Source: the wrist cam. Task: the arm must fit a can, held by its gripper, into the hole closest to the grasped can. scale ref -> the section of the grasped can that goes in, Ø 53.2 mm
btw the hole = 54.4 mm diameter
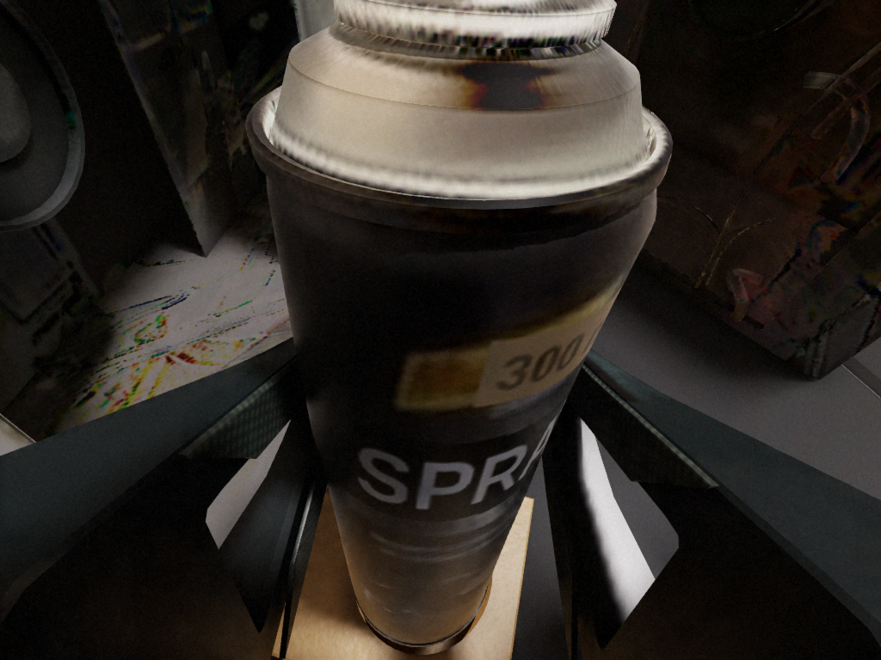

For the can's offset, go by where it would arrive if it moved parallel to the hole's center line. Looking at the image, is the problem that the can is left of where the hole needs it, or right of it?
It's left of it.
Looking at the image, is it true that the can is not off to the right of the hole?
Yes
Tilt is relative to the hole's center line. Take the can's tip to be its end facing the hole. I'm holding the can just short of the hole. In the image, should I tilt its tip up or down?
Up
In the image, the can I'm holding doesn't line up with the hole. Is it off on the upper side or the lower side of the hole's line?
upper
